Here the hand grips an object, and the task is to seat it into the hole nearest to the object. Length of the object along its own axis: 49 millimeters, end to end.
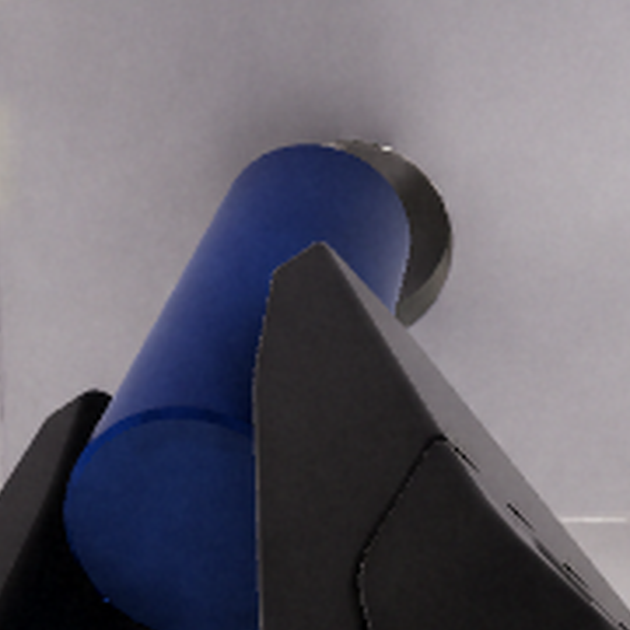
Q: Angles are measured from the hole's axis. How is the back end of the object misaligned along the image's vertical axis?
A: Tilted down
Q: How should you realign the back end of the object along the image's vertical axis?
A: Tilt it up
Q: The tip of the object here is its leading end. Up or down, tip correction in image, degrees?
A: Down 11.9°
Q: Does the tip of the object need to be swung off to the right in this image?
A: No.
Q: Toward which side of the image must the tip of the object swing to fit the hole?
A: Left
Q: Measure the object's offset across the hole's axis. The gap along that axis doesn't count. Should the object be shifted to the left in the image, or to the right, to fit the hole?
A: It should be shifted to the right.
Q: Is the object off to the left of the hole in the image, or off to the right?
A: It's off to the left.
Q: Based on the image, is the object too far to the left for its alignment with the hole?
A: Yes
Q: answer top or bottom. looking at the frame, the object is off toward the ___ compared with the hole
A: top
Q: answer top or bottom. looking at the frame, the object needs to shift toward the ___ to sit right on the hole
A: bottom
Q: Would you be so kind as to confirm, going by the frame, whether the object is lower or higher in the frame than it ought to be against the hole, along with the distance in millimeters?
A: Higher, 1 mm
